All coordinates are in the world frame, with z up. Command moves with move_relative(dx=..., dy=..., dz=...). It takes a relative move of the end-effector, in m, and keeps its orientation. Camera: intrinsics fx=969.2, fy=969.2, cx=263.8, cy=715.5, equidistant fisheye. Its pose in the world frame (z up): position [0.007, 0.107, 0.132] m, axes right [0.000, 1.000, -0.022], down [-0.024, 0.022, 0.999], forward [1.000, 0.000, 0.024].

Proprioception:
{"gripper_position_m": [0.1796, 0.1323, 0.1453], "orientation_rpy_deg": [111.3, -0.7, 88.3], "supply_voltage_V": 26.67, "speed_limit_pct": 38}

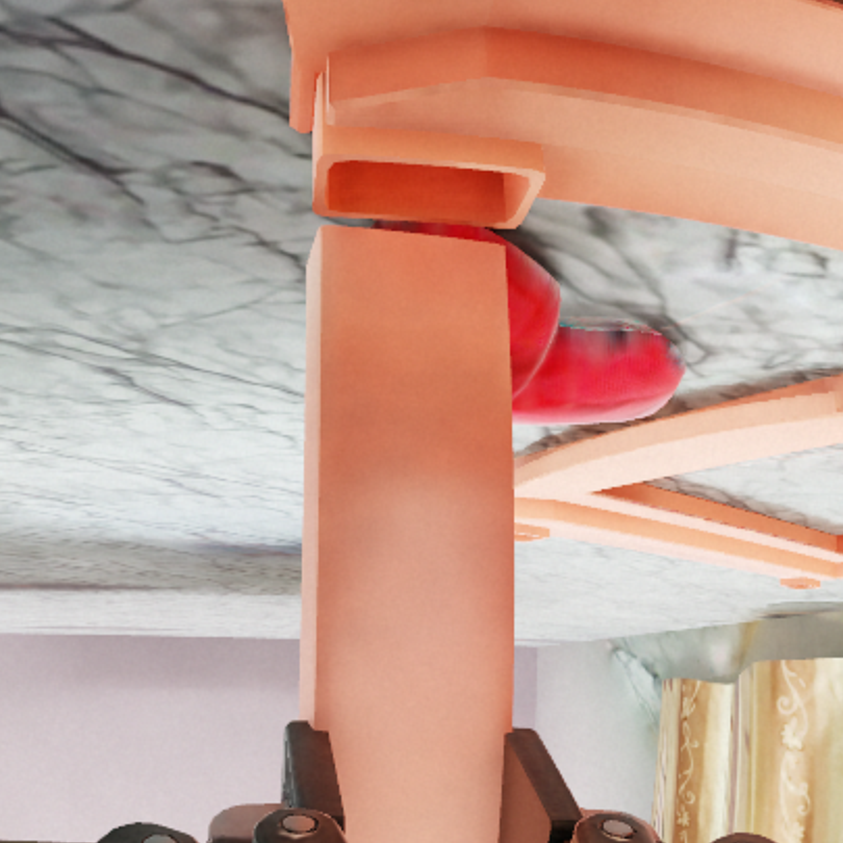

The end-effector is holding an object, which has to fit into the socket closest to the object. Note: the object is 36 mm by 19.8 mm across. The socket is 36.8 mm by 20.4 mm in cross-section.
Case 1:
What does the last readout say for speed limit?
38%
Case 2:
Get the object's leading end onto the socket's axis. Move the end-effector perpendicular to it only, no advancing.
move_relative(dx=-0.0147, dy=0.0021, dz=0.0000)
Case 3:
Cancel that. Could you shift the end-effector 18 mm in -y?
move_relative(dx=0.0000, dy=-0.0180, dz=0.0000)
